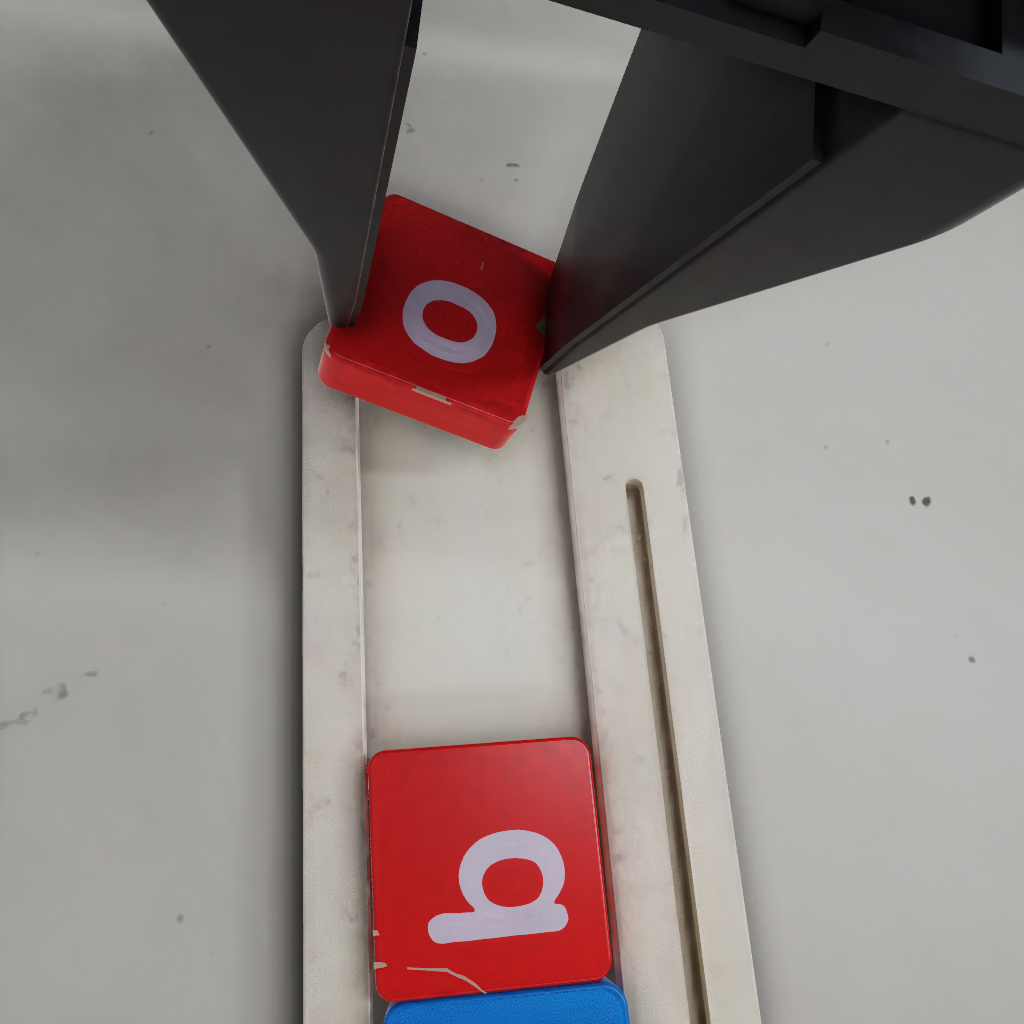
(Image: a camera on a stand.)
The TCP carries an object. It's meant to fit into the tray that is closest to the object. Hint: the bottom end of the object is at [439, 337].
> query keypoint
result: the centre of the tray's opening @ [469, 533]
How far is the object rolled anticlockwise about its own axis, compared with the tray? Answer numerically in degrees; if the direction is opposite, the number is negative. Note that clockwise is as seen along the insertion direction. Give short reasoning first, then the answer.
Across its leading end, its midline runs from [346, 299] to [528, 373]
Matched to the tray, that would run from [341, 328] to [531, 345]
So it's rolled about 20° clockwise
So: -20
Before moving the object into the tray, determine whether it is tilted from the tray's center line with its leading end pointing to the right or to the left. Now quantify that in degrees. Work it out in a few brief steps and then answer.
Leading end at [439, 337]
10 mm back along its center line: [454, 304]
If it were straight, that would be at [439, 304]
The difference has a component of 14.8 px to the right
At about 6.59 px/mm, that's 14.8 / 6.59 = 2.2 mm
Its top leans asin(2.2 / 10) = 13° that way, so its leading end points to the left
So: Left, 13 deg
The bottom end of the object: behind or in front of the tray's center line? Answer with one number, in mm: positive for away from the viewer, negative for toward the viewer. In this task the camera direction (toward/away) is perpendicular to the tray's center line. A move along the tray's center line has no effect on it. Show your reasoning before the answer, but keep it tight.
Leading end at [439, 337], tray at [469, 533]
Gap along the axis ≈ 5.5 mm
Pushed straight in, it lands at [439, 353]
Its miss has a component of 177.5 px away from the viewer
Scale that way ≈ 5.67 px/mm
Offset = 177.5 / 5.67 = 31.3 mm
So: 31.3
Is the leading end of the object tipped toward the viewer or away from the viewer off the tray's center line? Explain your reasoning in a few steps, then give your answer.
Leading end at [439, 337]
10 mm back along its center line: [454, 304]
If it were straight, that would be at [439, 304]
The difference has a component of 1.7 px away from the viewer
At about 5.73 px/mm, that's 1.7 / 5.73 = 0.3 mm
Its top leans asin(0.3 / 10) = 2° that way, so its leading end points toward the viewer
So: Toward
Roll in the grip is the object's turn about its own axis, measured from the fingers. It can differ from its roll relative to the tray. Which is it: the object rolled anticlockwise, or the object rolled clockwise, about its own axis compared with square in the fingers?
Clockwise
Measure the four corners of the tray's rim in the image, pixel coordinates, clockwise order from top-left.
[354, 340], [557, 335], [600, 751], [363, 768]
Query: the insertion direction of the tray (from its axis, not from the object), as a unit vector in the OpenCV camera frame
[-0.08, 0.33, 0.94]
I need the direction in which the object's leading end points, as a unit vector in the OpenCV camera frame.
[-0.30, 0.34, 0.89]
